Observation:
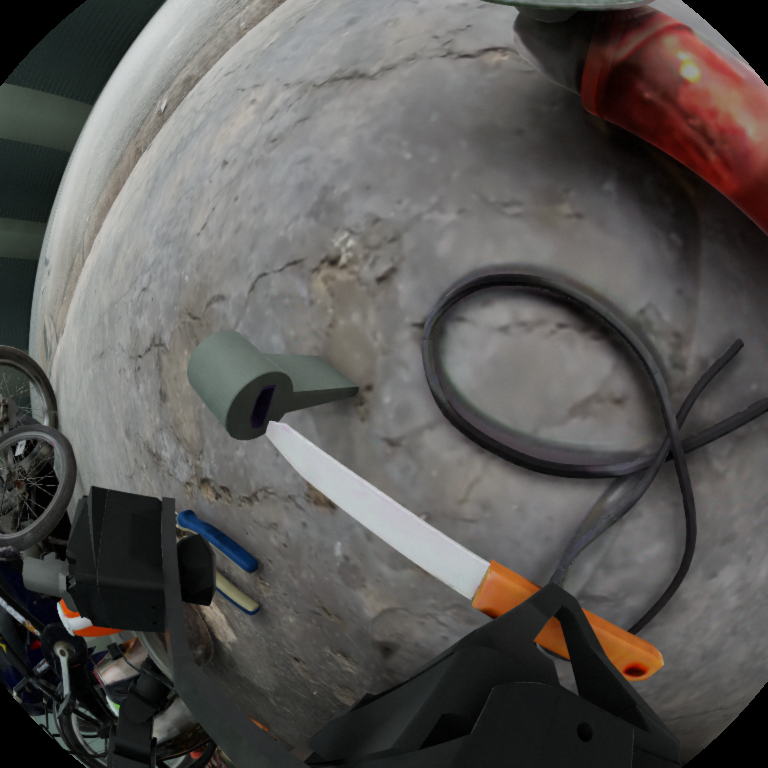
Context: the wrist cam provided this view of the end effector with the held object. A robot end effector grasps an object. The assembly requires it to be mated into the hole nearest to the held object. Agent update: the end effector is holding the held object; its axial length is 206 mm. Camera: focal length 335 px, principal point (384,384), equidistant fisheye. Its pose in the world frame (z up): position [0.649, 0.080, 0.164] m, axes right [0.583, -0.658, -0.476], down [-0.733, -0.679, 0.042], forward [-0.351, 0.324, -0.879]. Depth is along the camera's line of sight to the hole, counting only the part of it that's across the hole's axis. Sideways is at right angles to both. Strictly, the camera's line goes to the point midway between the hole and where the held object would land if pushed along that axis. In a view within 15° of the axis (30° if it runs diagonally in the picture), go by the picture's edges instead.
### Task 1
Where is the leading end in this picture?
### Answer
(267,427)
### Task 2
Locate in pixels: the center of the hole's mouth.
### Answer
(261,407)
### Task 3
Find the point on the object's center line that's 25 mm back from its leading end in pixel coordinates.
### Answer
(312,464)
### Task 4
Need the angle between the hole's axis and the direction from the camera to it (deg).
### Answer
54
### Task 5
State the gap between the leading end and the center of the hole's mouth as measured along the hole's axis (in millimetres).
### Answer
8.7
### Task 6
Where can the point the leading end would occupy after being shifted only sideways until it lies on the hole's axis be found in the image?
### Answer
(273,419)
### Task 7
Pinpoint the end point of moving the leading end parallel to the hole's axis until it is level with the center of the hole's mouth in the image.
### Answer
(255,414)
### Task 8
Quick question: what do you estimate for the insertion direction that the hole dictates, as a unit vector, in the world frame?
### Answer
[-0.18, 0.98, 0.00]
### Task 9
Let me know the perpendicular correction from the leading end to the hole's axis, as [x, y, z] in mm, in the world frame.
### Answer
[3.4, 0.6, -1.8]
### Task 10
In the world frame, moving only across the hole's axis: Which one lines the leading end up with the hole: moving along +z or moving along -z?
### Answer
-z
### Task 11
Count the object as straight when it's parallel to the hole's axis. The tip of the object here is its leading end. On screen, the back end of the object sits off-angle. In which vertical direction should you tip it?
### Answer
Down
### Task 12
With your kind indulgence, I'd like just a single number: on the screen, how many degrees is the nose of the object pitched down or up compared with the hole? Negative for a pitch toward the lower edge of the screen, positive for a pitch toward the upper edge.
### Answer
-4°
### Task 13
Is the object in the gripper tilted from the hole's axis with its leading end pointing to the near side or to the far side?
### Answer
Near side
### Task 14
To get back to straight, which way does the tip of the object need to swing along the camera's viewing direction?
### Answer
Away from the camera
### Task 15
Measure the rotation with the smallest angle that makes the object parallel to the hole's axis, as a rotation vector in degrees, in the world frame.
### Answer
[-6, -1, 0]
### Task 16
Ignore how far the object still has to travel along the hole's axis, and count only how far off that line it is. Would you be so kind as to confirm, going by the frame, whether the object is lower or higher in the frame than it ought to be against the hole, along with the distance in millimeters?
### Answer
Lower, 3.8 mm
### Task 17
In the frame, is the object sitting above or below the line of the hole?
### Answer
Below
